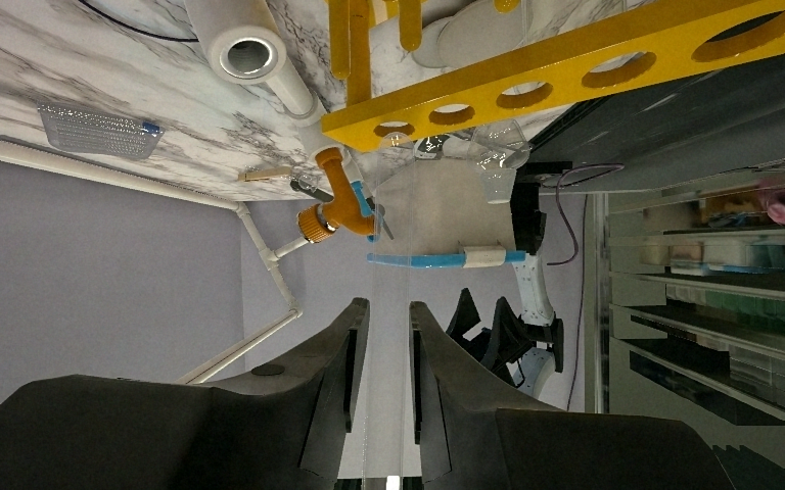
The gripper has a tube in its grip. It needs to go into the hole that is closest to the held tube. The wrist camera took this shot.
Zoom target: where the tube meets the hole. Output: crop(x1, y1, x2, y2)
crop(310, 80, 470, 240)
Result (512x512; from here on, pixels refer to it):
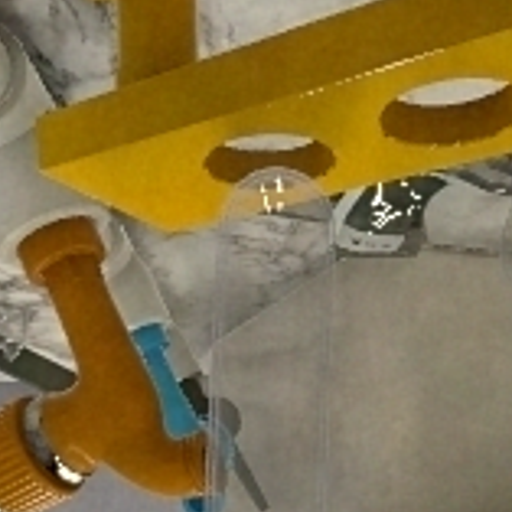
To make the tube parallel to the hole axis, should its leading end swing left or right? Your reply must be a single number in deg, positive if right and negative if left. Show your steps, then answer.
Leading end at (279, 174)
50 mm back along its center line: (266, 470)
If it were straight, that would be at (289, 473)
The difference has a component of 22.1 px left
At about 6.08 px/mm, that's 22.1 / 6.08 = 3.6 mm
Its rear end leans asin(3.6 / 50) = 4° that way, so its leading end points right
Final answer: -4
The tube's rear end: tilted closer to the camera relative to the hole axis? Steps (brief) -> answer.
If it were straight, the tube would be seen about 68° from end-on
It's seen about 64° from end-on
Its rear end leans 68 - 64 = 4° closer to the camera, so its leading end points farther from the camera
Final answer: Yes
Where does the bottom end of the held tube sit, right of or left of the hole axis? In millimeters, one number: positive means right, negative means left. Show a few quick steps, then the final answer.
Leading end at (279, 174), hole at (269, 163)
Gap along the axis ≈ 2.8 mm
Pushed straight in, it lands at (279, 157)
Its miss has a component of 9.4 px right
Scale that way ≈ 5.94 px/mm
Offset = 9.4 / 5.94 = 1.6 mm
Final answer: 1.6
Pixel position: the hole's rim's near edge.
(268, 135)
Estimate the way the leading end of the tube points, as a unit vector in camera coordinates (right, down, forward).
[0.04, -1.00, 0.09]
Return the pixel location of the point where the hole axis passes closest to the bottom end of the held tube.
(270, 180)
